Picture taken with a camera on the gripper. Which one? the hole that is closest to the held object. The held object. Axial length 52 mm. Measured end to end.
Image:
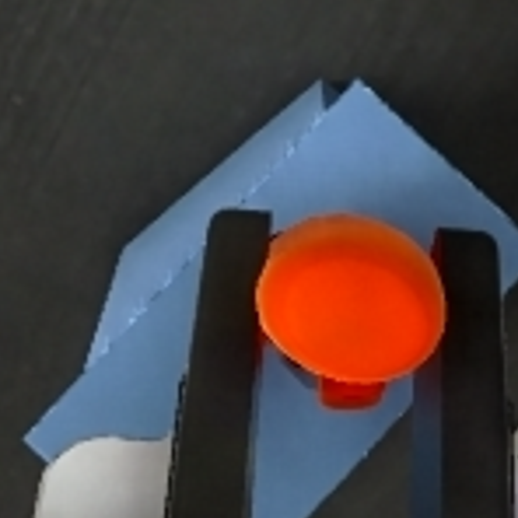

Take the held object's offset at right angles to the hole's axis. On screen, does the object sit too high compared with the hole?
Yes
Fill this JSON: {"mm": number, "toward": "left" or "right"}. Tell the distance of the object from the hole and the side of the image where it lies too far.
{"mm": 1.3, "toward": "right"}
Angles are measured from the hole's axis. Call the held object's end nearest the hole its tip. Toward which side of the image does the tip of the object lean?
Right
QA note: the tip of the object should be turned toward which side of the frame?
Left
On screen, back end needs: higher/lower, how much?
Higher, 3°
